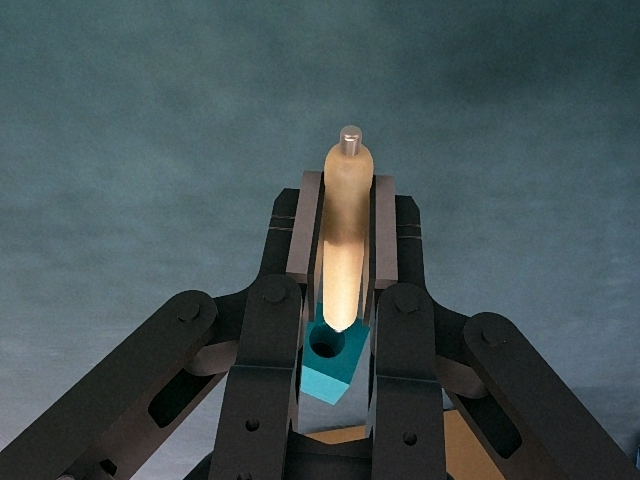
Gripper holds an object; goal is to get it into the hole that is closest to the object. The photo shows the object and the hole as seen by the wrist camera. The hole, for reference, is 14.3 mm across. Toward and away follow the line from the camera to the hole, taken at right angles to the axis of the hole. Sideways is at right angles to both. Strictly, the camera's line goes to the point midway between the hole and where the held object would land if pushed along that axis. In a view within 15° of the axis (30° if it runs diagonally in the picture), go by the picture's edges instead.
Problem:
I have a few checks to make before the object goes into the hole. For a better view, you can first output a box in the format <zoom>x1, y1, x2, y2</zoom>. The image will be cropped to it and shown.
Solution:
<zoom>270, 220, 420, 370</zoom>
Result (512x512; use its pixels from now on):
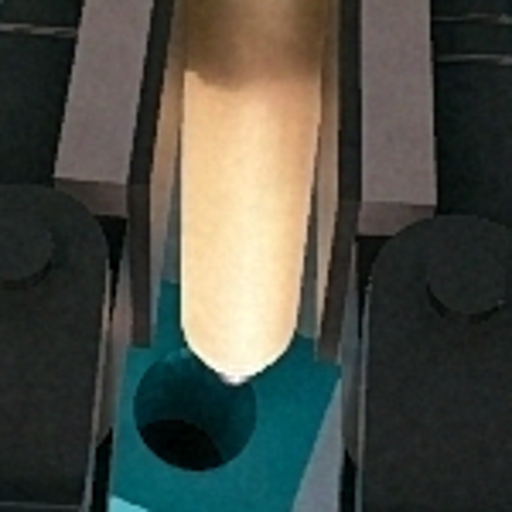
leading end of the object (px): x=234, y=373
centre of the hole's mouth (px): x=195, y=408
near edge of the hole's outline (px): x=171, y=465
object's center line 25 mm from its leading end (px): x=242, y=256
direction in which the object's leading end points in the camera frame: [0.00, 0.63, 0.78]
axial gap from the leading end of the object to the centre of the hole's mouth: 2 mm
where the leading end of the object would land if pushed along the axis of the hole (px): x=233, y=377
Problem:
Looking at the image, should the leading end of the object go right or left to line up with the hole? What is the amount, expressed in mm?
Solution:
3 mm left
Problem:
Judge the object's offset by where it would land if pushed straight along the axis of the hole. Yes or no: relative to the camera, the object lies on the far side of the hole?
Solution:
Yes
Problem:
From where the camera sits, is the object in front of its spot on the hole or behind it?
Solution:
behind
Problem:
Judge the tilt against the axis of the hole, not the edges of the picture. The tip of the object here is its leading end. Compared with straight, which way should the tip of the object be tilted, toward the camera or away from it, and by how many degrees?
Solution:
Away from the camera, 11°
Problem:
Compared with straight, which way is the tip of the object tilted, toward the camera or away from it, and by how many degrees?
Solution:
Toward the camera, 11°
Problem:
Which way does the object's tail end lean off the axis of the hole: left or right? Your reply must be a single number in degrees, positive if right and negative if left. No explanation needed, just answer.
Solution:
-9
